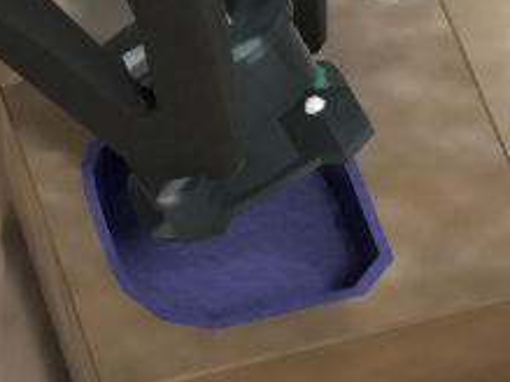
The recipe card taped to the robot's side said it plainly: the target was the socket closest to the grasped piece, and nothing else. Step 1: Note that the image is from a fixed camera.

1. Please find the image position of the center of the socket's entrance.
x=231, y=208
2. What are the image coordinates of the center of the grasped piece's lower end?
x=247, y=159
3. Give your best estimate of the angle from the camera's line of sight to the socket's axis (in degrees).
38°
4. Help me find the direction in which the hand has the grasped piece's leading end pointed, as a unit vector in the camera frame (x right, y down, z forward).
[0.50, 0.76, 0.41]
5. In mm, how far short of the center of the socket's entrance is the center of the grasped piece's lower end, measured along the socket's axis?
13.0 mm
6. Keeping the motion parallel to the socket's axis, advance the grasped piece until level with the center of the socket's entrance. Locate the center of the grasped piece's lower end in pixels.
x=249, y=213
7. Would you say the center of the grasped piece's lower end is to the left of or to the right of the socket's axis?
Right
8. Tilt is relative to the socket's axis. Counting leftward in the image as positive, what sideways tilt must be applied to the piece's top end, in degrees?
-26°
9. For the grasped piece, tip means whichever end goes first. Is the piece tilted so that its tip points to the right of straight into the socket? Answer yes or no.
yes
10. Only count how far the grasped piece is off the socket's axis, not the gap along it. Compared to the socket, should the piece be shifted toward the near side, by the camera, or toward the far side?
Toward the far side, 1.1 mm.
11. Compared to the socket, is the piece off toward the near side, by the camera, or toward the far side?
Toward the near side, 1.1 mm.
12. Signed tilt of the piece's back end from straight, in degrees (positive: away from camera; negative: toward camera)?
+25°
